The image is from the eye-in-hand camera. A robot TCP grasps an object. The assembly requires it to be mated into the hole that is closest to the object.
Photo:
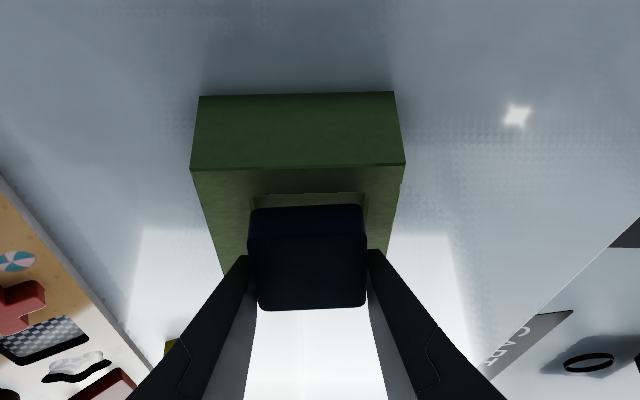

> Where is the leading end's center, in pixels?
x=309, y=244
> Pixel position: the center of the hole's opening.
x=310, y=226
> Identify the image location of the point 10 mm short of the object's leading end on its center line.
x=309, y=270
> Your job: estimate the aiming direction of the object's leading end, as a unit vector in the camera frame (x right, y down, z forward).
[-0.02, -0.66, 0.75]
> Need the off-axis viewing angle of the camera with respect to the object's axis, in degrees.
46°
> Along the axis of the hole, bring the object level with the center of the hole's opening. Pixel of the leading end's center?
x=308, y=227
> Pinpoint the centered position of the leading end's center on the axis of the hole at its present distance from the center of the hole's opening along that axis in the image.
x=310, y=243
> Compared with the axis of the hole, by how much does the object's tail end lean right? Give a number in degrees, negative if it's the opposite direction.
-1
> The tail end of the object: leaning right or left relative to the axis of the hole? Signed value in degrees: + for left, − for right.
1
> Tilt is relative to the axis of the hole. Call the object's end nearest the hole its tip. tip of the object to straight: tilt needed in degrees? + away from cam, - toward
-13°
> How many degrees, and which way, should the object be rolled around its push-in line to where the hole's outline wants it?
2° clockwise.
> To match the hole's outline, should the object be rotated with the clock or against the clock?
with
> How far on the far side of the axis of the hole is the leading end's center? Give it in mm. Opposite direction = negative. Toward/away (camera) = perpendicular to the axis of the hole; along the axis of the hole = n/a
0.3
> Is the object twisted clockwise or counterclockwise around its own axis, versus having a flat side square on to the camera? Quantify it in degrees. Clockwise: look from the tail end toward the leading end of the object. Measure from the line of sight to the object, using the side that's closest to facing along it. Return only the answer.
counterclockwise, 3°
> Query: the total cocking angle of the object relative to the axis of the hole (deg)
13°
